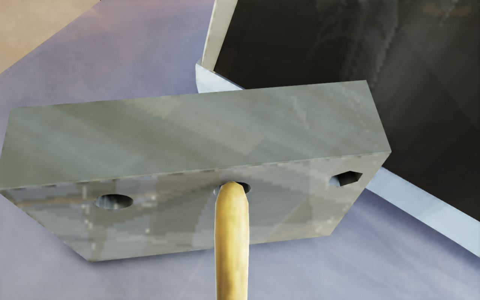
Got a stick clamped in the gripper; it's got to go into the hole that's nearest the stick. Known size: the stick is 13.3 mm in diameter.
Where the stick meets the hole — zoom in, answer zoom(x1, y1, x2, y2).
zoom(100, 80, 310, 290)
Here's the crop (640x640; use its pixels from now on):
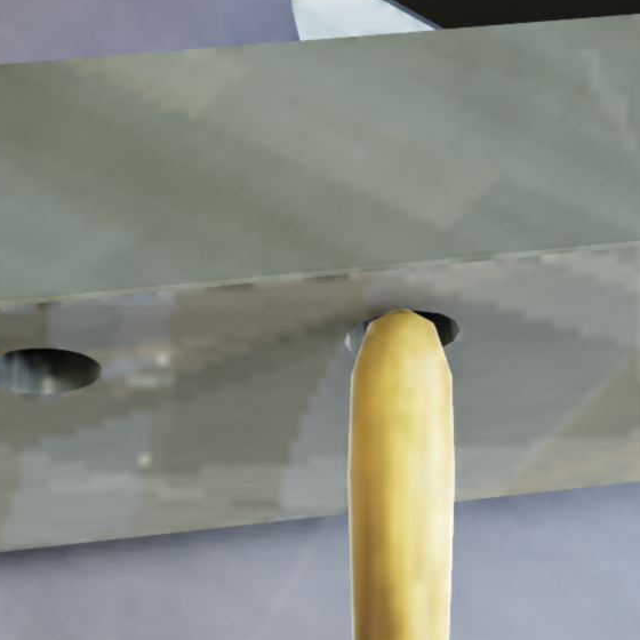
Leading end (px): (401, 313)
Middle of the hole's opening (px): (402, 336)
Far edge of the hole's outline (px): (404, 358)
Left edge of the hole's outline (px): (344, 343)
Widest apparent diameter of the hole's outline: 116 px
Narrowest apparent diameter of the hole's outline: 46 px
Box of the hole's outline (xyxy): [343, 311, 459, 359]
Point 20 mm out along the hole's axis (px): (418, 473)
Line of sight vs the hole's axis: 67 degrees
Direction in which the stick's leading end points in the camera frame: [-0.01, -0.86, 0.50]
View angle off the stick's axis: 65 degrees
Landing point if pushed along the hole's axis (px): (400, 305)
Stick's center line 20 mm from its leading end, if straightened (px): (418, 457)
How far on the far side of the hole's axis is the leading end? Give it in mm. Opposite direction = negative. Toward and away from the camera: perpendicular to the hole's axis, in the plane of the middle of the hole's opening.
-10.2
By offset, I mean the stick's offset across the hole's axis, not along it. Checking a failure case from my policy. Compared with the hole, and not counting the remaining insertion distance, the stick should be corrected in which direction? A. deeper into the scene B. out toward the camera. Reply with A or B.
A
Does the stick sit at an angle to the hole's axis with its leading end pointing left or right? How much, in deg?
6 degrees right
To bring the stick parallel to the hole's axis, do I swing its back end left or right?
Right
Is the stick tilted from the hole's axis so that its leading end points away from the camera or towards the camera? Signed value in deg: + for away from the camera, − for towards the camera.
+1
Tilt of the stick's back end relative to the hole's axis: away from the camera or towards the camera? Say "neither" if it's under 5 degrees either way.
neither
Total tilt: 6 degrees
